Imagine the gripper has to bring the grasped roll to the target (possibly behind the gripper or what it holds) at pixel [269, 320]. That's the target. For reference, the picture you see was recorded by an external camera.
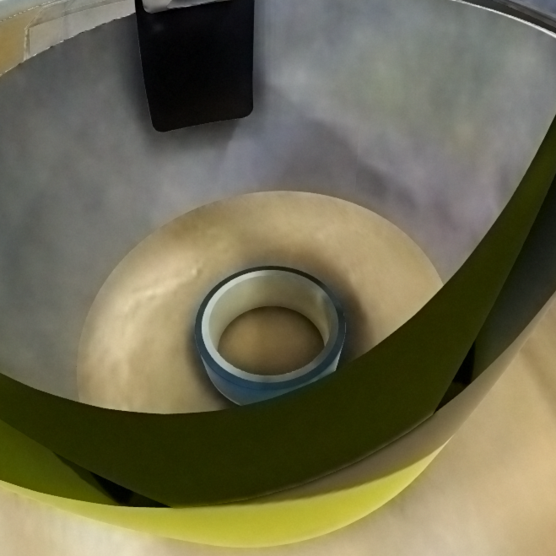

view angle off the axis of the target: 36°

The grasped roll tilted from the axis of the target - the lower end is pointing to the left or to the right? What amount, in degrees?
right, 7°
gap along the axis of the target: 10.6 mm
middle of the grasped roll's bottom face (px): (250, 307)
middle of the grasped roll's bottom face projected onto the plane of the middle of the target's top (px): (253, 337)
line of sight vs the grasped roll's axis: 40°
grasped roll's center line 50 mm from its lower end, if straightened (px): (248, 25)

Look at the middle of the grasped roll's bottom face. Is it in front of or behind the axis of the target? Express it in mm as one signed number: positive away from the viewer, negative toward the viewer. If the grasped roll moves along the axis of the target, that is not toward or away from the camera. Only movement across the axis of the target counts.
-4.4
